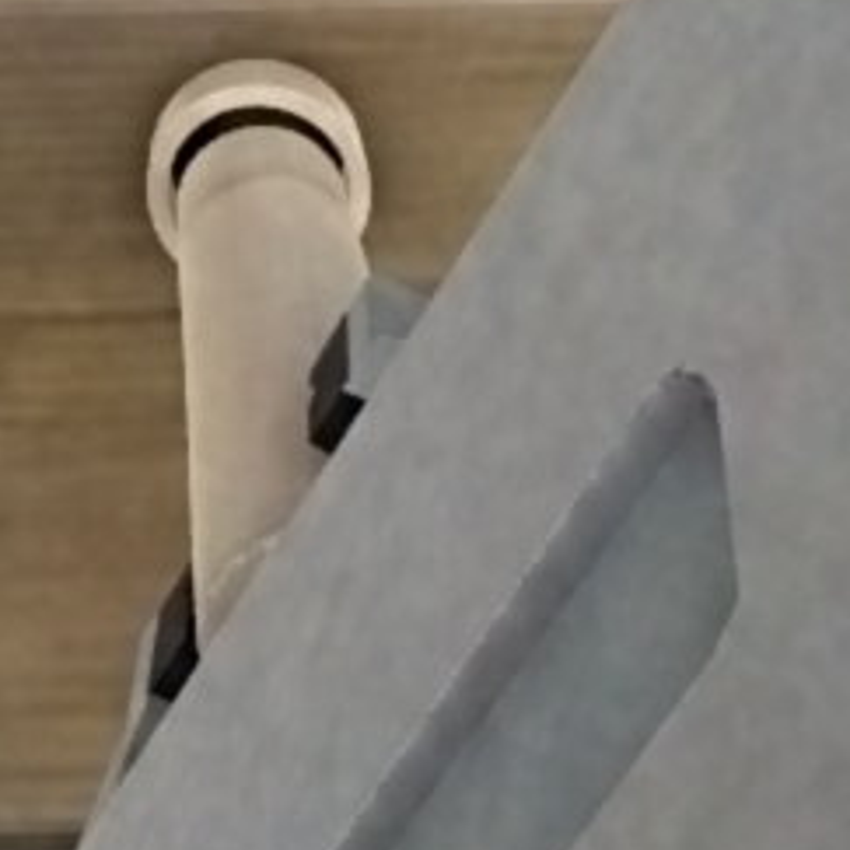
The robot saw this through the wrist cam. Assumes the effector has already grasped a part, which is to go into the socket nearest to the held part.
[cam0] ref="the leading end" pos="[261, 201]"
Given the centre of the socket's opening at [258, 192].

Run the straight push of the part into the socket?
Not yet. Swing the part's tail end 3° to the left and 5° nearer to the camera, pivoting on its leading end. Shift the part 1.9 mm further from the camera. Then push it straight in.
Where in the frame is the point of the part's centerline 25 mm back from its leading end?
[274, 286]
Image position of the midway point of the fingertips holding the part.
[312, 471]
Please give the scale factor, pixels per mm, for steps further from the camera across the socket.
5.2
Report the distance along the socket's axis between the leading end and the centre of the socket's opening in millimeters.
7.5 mm
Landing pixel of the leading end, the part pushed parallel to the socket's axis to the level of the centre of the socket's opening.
[259, 182]
